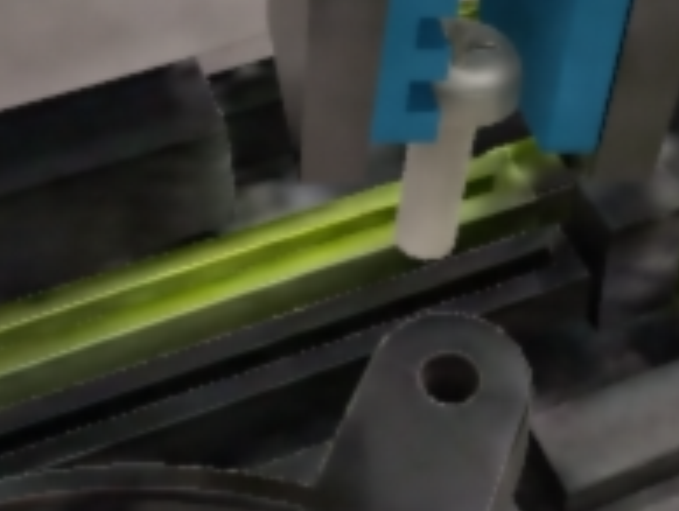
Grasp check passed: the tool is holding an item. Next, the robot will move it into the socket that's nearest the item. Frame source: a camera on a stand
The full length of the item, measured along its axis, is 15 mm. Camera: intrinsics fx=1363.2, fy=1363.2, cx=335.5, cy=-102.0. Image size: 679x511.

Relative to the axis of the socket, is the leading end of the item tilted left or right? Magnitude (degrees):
left, 7°
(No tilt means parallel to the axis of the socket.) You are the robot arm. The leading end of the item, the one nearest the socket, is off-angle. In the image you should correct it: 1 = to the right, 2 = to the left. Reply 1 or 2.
1
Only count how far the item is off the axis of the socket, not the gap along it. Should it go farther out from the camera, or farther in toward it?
Farther out from the camera, 2 mm.
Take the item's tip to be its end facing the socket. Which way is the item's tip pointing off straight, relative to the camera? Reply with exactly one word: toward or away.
toward
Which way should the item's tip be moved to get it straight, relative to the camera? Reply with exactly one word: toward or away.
away
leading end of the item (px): [423, 243]
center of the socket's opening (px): [450, 377]
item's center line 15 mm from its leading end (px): [457, 47]
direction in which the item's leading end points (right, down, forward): [-0.11, 0.89, 0.45]
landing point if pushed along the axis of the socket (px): [421, 399]
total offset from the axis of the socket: 0.3 cm
